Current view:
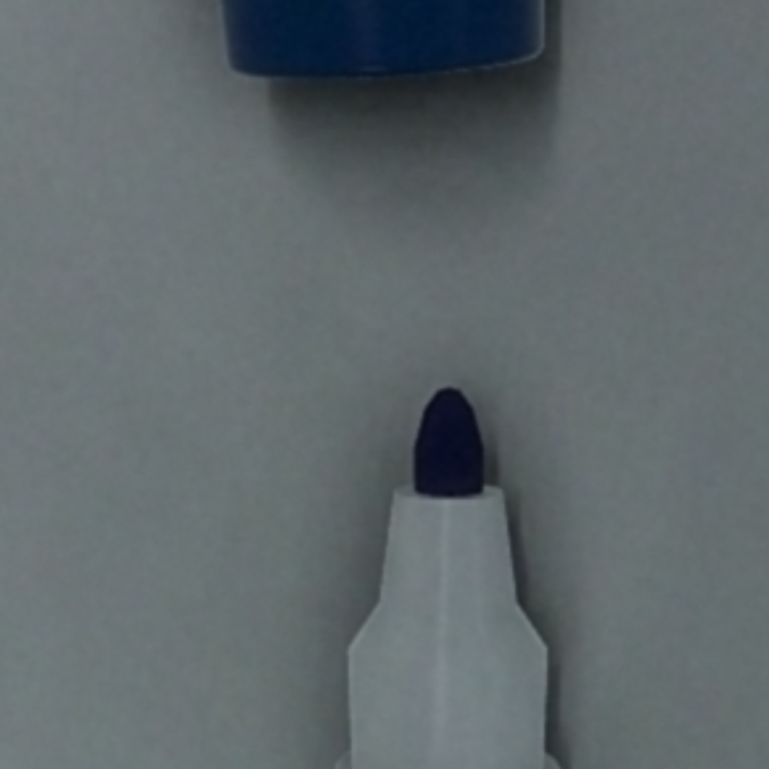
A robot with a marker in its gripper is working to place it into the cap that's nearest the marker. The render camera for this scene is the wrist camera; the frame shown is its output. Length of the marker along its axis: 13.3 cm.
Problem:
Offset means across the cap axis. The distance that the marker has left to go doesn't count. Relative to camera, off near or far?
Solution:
Far

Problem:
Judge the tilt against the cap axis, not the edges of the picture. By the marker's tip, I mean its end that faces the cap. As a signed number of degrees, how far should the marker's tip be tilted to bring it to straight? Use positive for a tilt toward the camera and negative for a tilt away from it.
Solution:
+10.0°

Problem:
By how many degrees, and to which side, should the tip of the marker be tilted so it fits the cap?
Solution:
3.3° to the left

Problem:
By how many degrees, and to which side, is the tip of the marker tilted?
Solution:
3.3° to the right

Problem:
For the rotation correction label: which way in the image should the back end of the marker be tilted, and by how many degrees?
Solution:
Right, 3.3°

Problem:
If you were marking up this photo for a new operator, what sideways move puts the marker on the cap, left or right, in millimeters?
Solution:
Left, 2.5 mm
